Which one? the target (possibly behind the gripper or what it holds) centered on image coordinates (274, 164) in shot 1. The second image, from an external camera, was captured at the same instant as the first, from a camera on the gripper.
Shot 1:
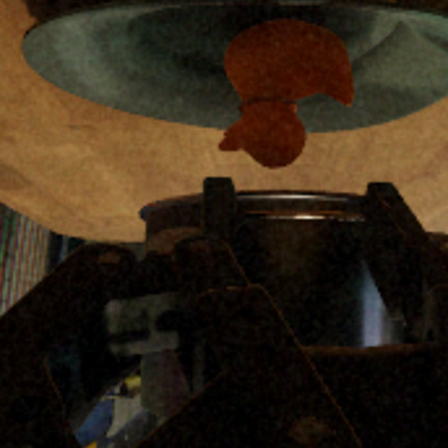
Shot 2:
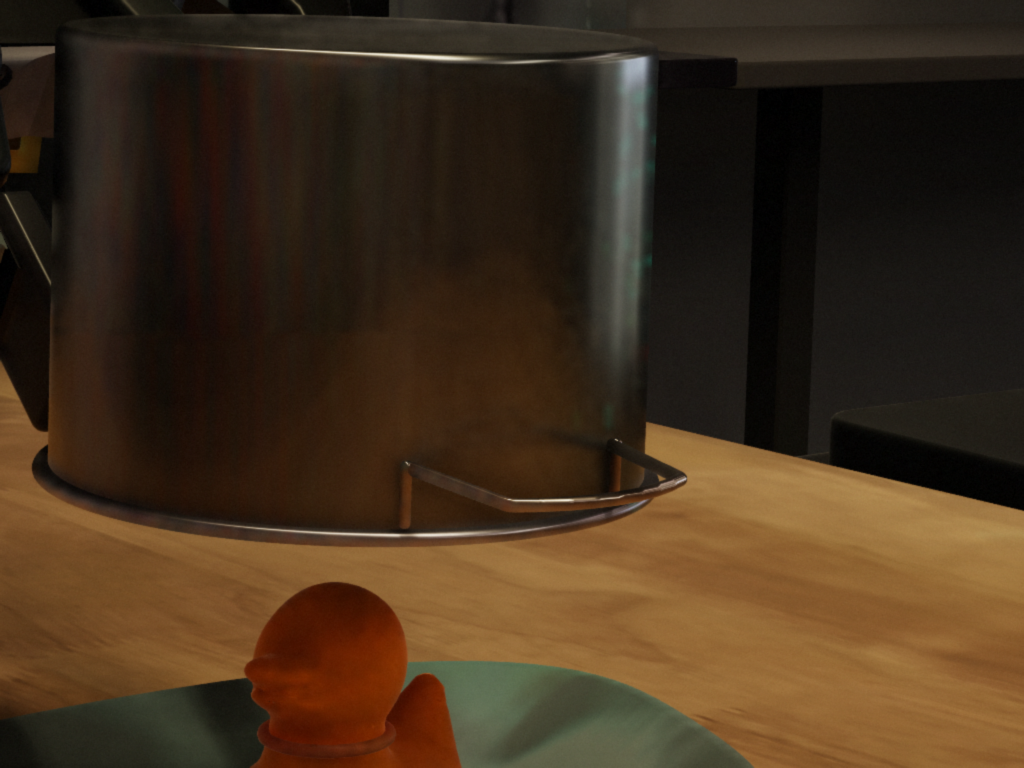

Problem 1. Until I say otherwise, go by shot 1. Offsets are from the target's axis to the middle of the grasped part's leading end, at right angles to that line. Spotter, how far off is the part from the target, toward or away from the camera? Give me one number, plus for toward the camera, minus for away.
-2 mm
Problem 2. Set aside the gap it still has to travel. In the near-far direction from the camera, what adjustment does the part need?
Move it nearer the camera.
